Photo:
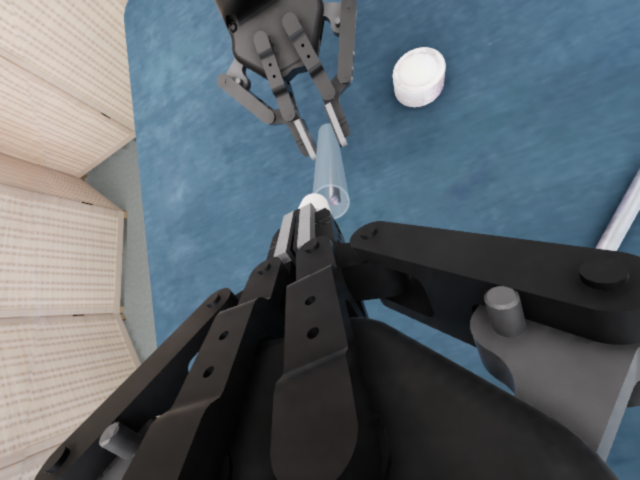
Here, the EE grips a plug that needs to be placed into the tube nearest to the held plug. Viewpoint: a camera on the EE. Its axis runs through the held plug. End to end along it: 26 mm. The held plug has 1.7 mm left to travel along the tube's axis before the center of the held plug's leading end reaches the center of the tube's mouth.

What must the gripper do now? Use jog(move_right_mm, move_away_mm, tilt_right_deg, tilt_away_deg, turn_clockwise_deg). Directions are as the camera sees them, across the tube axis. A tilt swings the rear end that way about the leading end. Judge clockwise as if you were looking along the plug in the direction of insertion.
jog(8.8, -1.3, 0, 1, 0)
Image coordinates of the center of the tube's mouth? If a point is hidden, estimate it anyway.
(330, 202)
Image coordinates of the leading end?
(314, 206)
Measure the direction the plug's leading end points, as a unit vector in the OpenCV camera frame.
[0.01, -0.49, 0.87]
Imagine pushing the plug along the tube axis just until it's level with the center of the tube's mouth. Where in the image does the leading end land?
(314, 204)
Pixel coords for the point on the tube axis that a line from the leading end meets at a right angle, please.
(330, 204)
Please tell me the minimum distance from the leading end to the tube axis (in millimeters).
8.9
